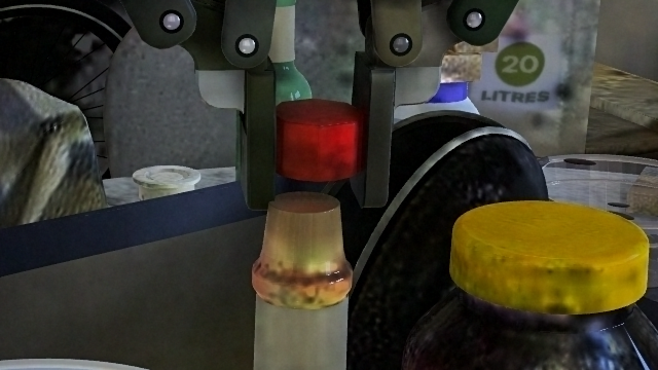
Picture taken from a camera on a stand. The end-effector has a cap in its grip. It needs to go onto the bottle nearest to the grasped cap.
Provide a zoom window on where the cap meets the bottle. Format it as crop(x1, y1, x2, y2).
crop(230, 60, 390, 220)
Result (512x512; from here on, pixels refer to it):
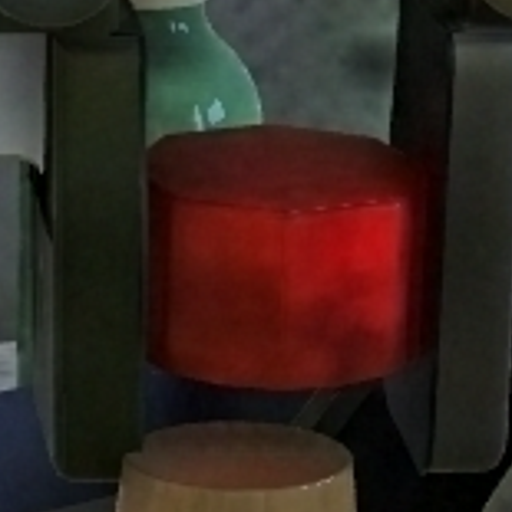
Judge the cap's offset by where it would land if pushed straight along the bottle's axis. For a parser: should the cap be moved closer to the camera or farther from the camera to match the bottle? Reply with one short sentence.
It should be moved closer to the camera.
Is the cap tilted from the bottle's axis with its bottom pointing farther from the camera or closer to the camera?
farther
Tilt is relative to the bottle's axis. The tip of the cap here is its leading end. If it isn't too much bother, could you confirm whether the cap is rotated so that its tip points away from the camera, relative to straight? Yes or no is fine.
Yes
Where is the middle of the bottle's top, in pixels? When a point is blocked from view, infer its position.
(238,454)
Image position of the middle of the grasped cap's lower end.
(271,337)
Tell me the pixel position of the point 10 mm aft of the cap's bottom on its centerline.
(275,220)
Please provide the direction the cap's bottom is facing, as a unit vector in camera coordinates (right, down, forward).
[-0.04, 0.94, 0.34]
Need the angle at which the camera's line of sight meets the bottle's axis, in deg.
72
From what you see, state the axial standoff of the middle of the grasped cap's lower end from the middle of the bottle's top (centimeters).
0.70
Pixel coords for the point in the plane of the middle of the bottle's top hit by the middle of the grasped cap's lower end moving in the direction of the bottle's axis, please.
(269,420)
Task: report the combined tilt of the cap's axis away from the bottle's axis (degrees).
3
